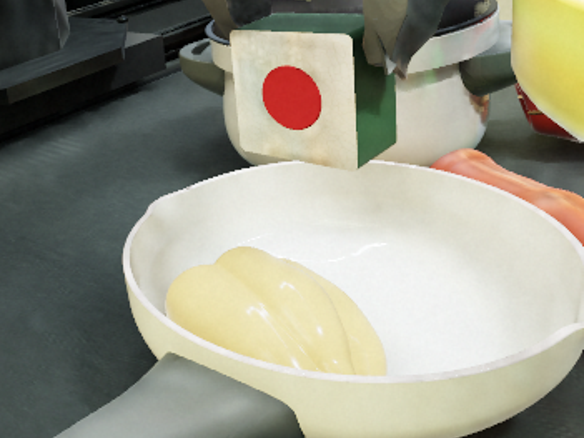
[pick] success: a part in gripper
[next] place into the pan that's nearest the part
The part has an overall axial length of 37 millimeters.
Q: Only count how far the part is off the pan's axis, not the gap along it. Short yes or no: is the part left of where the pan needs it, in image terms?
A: Yes

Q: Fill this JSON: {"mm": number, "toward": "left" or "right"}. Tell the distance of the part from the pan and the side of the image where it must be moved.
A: {"mm": 2.7, "toward": "right"}

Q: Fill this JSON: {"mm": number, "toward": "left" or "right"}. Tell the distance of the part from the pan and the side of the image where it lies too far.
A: {"mm": 2.7, "toward": "left"}

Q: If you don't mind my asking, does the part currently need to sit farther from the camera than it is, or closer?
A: closer

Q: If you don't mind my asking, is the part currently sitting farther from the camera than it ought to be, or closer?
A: farther

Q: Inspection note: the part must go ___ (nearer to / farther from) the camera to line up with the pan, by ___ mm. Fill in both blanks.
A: Nearer to, 15.3 mm

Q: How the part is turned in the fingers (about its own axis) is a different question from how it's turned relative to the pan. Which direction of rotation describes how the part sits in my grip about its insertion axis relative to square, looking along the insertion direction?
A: Counterclockwise
